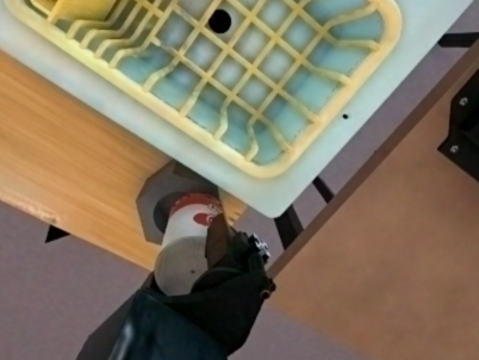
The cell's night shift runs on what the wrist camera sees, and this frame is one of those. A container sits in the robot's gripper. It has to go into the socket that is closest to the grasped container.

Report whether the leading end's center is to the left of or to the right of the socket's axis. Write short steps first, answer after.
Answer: Leading end at [197, 219], socket at [181, 216]
Gap along the axis ≈ 16.0 mm
Pushed straight in, it lands at [198, 208]
Its miss has a component of 16.3 px right
Scale that way ≈ 1.17 px/mm
Offset = 16.3 / 1.17 = 13.9 mm
Answer: right
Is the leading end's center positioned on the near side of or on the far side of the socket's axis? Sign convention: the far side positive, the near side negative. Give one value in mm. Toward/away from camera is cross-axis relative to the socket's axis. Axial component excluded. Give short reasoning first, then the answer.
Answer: Leading end at [197, 219], socket at [181, 216]
Gap along the axis ≈ 16.0 mm
Pushed straight in, it lands at [198, 208]
Its miss has a component of 9.4 px to the near side
Scale that way ≈ 1.01 px/mm
Offset = 9.4 / 1.01 = 9.3 mm
Answer: -9.3
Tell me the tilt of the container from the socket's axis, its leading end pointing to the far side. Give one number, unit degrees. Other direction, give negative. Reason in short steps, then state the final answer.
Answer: If it were straight, the container would be seen about 35° from end-on
It's seen about 31° from end-on
Its tail end leans 35 - 31 = 4° to the near side, so its leading end points to the far side
Answer: +4
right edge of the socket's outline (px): [208, 218]
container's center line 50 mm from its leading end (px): [193, 262]
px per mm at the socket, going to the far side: 1.0
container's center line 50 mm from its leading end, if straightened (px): [193, 266]
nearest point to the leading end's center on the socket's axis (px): [179, 227]
